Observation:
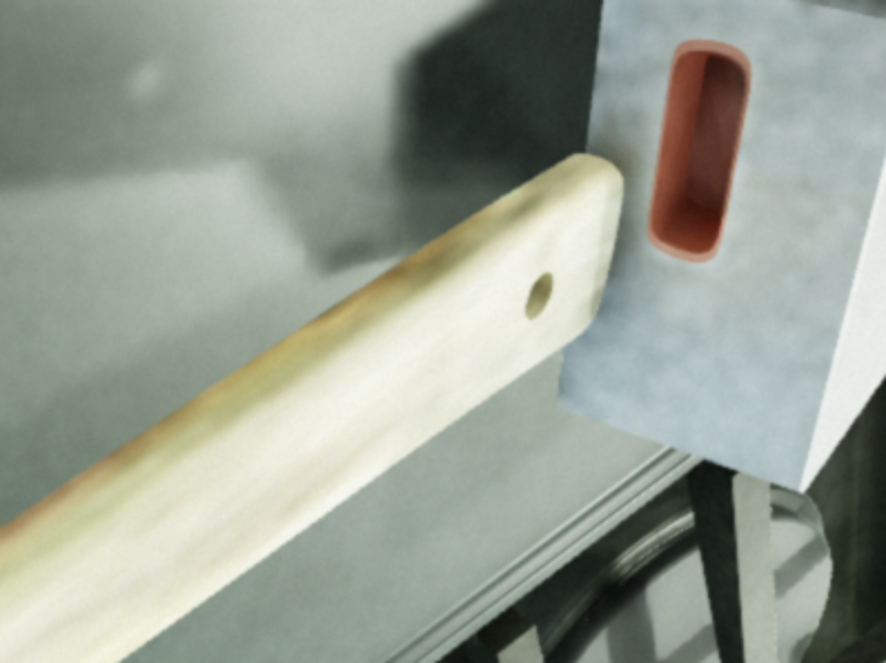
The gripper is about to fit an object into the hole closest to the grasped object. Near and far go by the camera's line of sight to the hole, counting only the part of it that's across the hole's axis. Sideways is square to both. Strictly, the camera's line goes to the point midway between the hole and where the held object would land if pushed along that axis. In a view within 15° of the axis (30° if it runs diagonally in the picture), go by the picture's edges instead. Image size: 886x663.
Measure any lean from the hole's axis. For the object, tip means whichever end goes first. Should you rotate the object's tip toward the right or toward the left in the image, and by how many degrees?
Toward the left, 6°
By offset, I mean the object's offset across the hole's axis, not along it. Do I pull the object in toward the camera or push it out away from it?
Pull it in toward the camera, 17.7 mm.
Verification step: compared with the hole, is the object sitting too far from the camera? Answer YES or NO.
YES
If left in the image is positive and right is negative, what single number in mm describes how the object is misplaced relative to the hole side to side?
+2.7 mm
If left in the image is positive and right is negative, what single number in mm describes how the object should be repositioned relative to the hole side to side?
-2.7 mm
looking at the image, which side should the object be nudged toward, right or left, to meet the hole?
right
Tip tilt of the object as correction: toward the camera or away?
As correction, the tip should be tilted 5° toward the camera.
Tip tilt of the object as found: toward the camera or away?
As found, the tip is tilted 5° away from the camera.
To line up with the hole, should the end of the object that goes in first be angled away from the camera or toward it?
toward
